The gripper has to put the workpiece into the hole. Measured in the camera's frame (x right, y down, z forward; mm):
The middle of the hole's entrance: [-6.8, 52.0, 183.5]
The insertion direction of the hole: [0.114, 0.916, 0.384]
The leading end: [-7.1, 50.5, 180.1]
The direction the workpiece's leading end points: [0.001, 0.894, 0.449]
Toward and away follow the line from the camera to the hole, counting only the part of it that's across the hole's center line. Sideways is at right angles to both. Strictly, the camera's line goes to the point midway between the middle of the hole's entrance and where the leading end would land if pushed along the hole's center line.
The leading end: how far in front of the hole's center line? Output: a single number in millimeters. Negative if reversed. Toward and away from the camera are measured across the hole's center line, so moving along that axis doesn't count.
2.5
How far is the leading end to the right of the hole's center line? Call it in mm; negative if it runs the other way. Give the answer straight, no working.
-0.3
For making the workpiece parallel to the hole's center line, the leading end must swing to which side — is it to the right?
Yes
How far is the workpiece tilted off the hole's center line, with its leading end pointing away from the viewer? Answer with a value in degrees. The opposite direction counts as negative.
5
